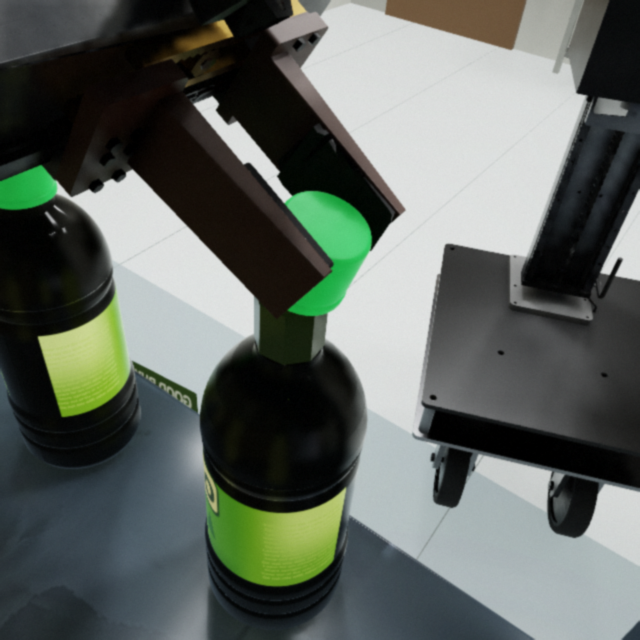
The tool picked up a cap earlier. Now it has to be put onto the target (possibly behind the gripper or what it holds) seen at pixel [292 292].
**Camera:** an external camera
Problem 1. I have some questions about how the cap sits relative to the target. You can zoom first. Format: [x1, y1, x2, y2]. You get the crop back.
[210, 180, 400, 370]
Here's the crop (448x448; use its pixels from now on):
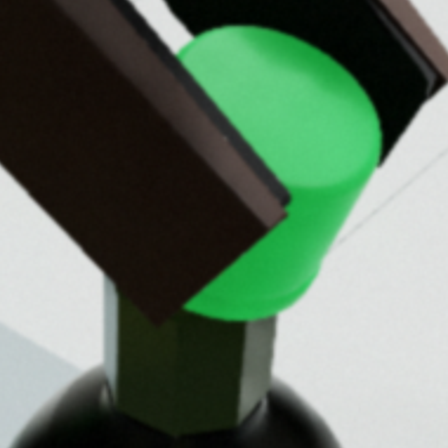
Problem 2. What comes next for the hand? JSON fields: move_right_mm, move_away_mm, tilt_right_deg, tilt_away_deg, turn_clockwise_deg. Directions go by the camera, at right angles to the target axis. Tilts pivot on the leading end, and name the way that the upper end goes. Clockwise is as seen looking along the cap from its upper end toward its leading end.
{"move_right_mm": -2.4, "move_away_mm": 0.6, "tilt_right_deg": -16, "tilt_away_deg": 10, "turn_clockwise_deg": 0}
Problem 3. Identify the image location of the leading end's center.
(213, 230)
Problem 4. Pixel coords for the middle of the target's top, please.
(193, 265)
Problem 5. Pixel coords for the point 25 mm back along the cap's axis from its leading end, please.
(280, 104)
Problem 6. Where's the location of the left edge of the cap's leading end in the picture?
(105, 201)
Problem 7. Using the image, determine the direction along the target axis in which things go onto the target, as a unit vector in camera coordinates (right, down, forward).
[-0.08, 0.75, 0.66]
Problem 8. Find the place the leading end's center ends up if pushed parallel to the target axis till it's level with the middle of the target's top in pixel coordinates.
(210, 269)
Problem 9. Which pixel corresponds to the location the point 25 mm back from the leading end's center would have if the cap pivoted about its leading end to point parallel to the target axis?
(224, 72)
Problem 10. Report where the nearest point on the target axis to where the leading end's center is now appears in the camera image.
(196, 226)
